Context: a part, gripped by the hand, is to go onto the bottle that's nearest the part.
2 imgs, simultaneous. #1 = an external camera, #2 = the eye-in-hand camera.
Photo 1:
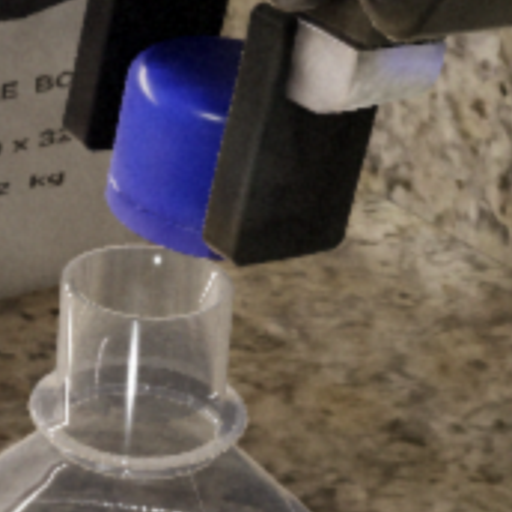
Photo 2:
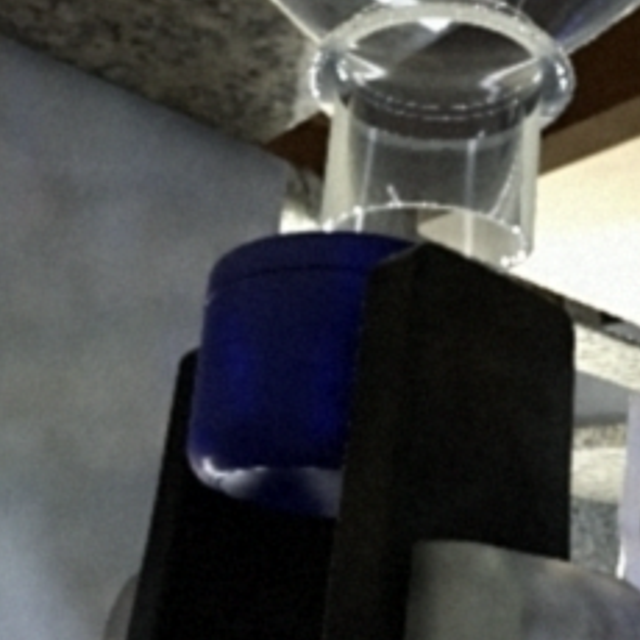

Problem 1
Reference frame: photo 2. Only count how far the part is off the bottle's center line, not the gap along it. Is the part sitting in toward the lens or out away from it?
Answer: in

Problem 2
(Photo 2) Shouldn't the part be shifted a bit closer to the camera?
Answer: No

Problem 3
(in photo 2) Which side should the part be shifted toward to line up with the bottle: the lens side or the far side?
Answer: the far side

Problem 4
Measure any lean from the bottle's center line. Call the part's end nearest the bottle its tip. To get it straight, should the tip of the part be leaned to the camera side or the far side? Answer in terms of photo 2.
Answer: Lean it 5.9° to the camera side.

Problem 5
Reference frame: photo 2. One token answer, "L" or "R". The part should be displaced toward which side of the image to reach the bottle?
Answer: R

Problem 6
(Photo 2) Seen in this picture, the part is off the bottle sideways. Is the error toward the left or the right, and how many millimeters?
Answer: Toward the left, 8.3 mm

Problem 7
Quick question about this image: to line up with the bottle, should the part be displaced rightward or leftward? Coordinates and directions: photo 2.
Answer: It should be displaced rightward.
